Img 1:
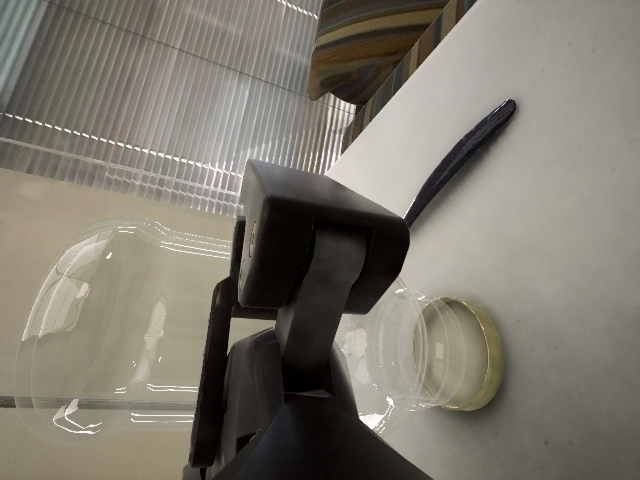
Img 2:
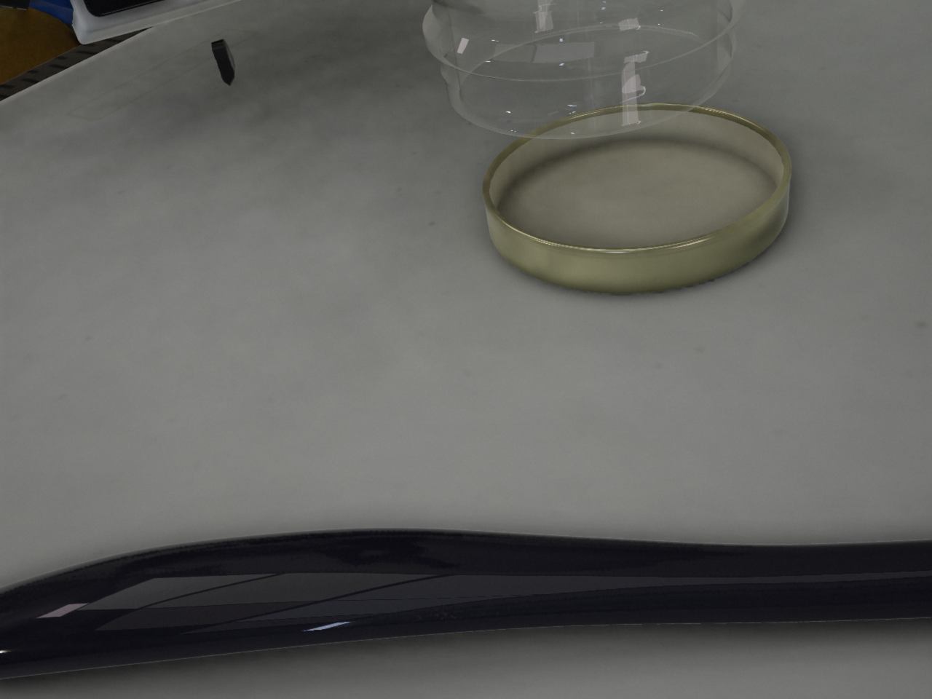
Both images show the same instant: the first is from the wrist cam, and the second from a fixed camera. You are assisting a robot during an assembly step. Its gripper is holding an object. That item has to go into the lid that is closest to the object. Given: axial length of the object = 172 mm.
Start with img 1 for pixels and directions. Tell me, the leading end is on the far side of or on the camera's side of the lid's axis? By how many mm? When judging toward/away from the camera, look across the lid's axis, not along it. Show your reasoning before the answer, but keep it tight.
Img 1: leading end at (427, 347), lid at (444, 349)
Img 2: leading end at (586, 78), lid at (631, 168)
Let g be the gap along the axis, d the offset away from img 1's camera, and s the offset downward in img 1
s ≈ 0.0 mm
In img 1 it looks 8.9 mm out along the axis: 0.75 g + 0.66 d = 8.9
In img 2 it looks 19.2 mm out along the axis: 0.88 g - 0.19 d + 0.43 s = 19.2
Solving: g = 19.9 mm, d = -9.1 mm
Answer: camera's side, 9.1 mm
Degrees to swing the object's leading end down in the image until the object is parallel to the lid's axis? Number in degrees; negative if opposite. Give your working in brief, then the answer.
Leading end at (427, 347)
50 mm back along its center line: (348, 339)
If it were straight, that would be at (348, 338)
The difference has a component of 1.0 px down in the image
At about 2.0 px/mm, that's 1.0 / 2.0 = 0.5 mm
Its rear end leans asin(0.5 / 50) = 1° that way, so its leading end points up in the image
Answer: 1
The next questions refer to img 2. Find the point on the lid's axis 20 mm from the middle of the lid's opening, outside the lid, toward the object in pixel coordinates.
(627, 80)
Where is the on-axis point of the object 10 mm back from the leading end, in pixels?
(582, 30)
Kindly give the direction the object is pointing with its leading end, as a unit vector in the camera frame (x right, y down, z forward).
[0.15, 0.78, 0.60]
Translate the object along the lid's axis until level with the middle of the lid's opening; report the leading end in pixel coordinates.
(592, 163)
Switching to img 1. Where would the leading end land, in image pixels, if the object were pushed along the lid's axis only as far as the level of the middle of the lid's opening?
(455, 350)
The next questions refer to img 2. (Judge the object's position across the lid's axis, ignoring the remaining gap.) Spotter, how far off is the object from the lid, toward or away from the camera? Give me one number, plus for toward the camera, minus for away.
-3.9 mm
